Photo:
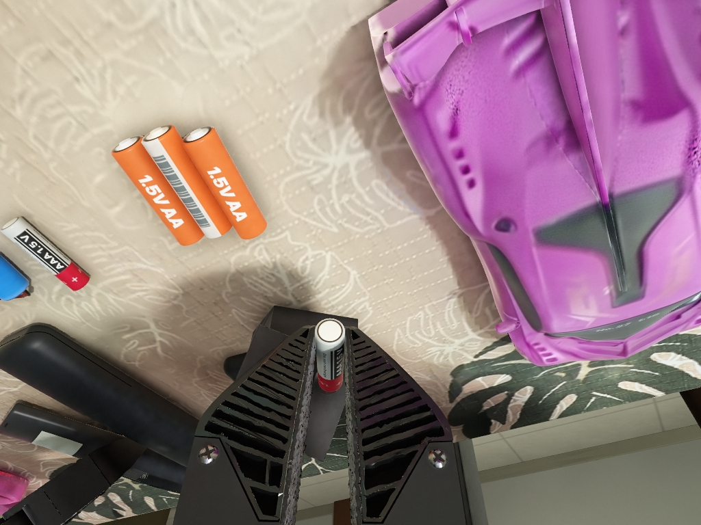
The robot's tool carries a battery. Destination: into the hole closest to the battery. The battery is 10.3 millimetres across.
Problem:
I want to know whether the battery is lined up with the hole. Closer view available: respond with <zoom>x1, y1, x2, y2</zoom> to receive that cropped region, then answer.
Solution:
<zoom>280, 340, 380, 440</zoom>
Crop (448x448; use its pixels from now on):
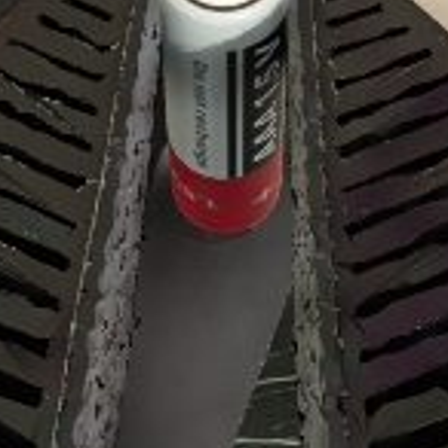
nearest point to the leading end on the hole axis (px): (207, 189)

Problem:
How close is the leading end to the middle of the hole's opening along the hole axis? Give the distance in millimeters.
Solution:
Hard to tell when looking along the axis: roughly 9 to 30 mm. A side view would help.
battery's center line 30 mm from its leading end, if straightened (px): (214, 203)
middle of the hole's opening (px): (213, 182)
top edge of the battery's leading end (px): (227, 135)
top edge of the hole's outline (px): (213, 121)
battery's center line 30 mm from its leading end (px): (224, 43)
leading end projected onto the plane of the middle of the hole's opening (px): (230, 179)
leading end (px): (226, 185)
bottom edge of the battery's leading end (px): (225, 237)

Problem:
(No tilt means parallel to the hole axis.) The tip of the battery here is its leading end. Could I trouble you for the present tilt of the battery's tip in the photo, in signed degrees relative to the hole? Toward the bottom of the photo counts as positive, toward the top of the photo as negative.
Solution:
+25°

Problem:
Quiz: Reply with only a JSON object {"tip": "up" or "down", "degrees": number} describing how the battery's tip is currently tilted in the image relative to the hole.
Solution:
{"tip": "down", "degrees": 25}

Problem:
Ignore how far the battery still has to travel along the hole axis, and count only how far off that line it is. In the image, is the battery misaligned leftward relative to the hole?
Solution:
No

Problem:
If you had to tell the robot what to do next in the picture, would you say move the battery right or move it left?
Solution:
I'd say move it left.

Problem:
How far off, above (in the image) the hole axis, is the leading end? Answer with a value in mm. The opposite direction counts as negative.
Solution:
0.3

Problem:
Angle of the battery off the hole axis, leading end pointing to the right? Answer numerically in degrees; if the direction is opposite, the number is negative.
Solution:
-1
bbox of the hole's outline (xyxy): [154, 121, 271, 242]
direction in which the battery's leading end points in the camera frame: [-0.03, 0.61, 0.79]
